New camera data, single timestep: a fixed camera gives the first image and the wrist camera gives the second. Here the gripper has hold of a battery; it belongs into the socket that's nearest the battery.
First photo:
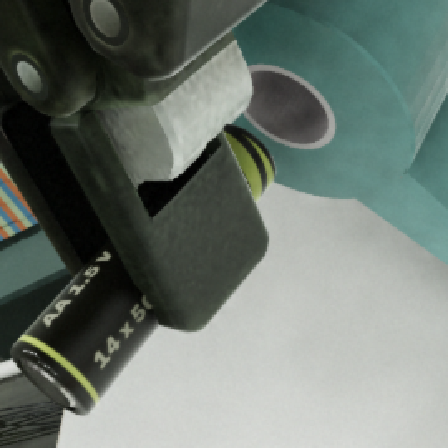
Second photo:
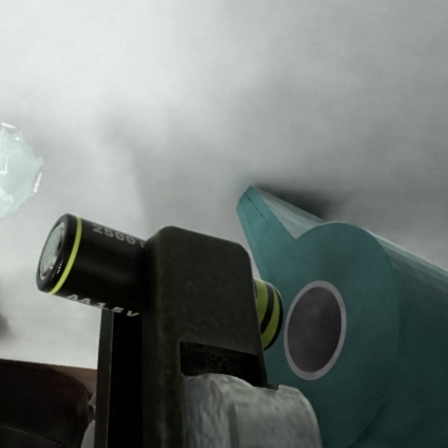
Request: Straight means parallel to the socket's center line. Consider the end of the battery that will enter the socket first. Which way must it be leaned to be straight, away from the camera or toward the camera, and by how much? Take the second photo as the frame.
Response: Toward the camera, 4°
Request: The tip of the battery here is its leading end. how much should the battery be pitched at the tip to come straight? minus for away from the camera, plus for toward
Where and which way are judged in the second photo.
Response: +4°
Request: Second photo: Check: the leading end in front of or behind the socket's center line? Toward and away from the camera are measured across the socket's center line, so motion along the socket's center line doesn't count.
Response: In front
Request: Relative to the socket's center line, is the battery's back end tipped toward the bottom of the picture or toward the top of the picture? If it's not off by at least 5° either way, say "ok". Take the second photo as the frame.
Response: ok
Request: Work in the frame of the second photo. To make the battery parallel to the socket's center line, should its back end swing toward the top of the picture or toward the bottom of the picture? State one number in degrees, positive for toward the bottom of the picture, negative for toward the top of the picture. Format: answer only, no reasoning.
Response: -3
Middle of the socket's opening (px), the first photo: (282, 108)
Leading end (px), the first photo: (247, 148)
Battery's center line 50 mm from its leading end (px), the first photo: (49, 381)
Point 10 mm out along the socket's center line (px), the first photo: (257, 147)
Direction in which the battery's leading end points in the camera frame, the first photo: [0.55, -0.64, 0.53]
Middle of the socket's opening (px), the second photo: (313, 327)
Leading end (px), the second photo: (267, 318)
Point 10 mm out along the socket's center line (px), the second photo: (277, 313)
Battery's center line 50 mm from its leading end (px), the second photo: (53, 250)
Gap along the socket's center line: 12.3 mm
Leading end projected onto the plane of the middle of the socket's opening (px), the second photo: (312, 337)
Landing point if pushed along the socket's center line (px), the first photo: (279, 100)
